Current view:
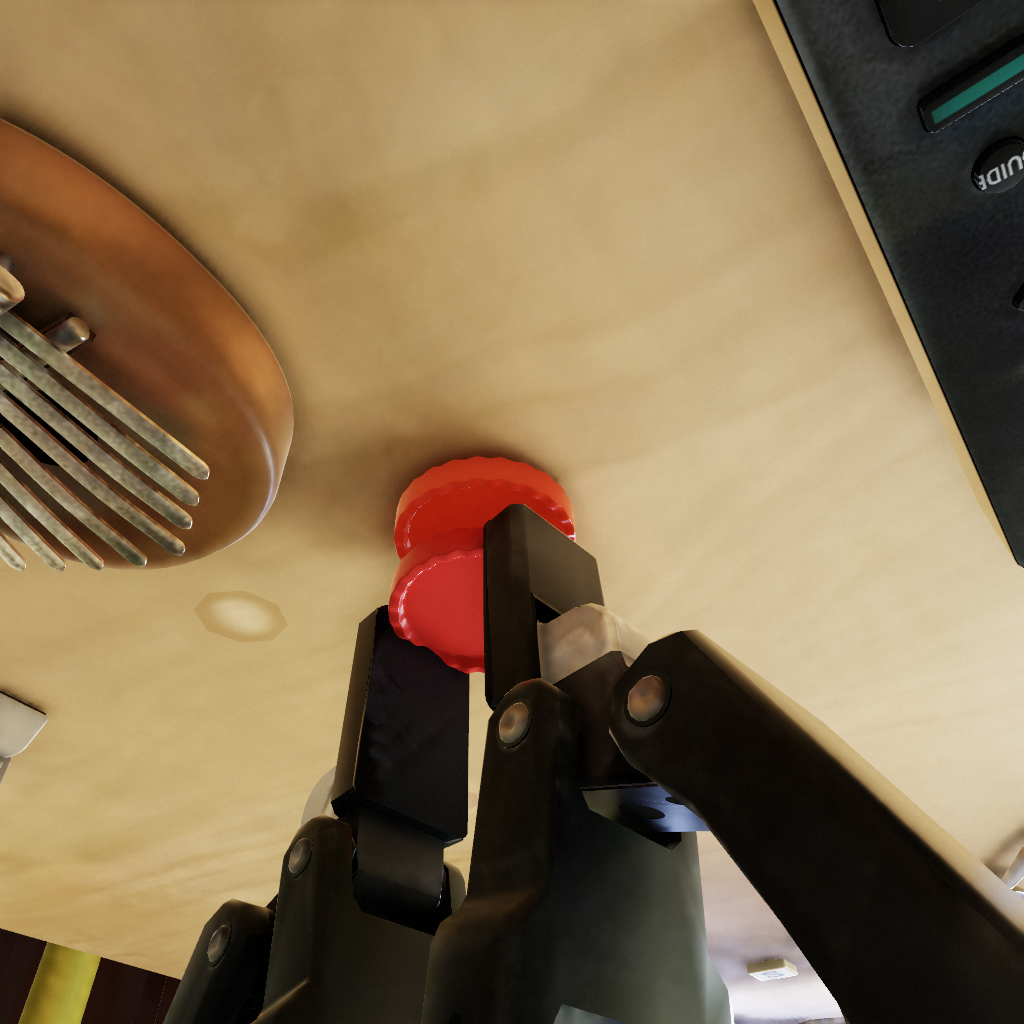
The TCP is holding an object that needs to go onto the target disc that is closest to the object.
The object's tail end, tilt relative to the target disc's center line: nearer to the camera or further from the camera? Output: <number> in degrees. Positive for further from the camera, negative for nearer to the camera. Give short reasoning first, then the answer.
If it were straight, the object would be seen about 52° from end-on
It's seen about 46° from end-on
Its tail end leans 52 - 46 = 6° nearer to the camera, so its leading end points further from the camera
Final answer: -6
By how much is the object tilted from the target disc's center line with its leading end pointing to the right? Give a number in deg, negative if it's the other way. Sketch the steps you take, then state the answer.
Leading end at [481, 591]
10 mm back along its center line: [480, 634]
If it were straight, that would be at [480, 638]
The difference has a component of 0.1 px to the left
At about 5.91 px/mm, that's 0.1 / 5.91 = 0.0 mm
Its tail end leans asin(0.0 / 10) = 0° that way
Final answer: 0
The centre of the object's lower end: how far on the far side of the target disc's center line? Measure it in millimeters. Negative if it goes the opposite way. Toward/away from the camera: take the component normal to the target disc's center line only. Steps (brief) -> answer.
Leading end at [481, 591], target disc at [484, 545]
Gap along the axis ≈ 4.1 mm
Pushed straight on, it lands at [481, 573]
Its miss has a component of 28.6 px further from the camera
Scale that way ≈ 3.6 px/mm
Offset = 28.6 / 3.6 = 7.9 mm
Final answer: 7.9
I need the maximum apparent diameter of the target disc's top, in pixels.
183
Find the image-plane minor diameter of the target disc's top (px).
120
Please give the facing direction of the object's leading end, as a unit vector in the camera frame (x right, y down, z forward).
[-0.01, -0.65, 0.76]
